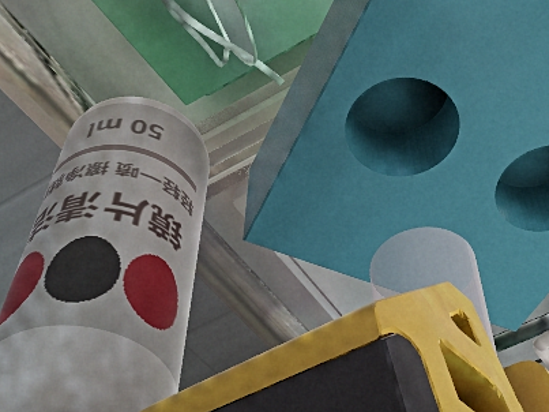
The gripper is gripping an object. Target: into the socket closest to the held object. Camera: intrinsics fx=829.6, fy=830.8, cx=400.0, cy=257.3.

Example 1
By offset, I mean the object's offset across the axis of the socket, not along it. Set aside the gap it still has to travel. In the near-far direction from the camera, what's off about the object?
It's too far from the camera.
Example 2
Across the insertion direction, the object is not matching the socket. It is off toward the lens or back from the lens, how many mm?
Back from the lens, 4.4 mm.
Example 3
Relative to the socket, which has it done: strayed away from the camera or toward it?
away
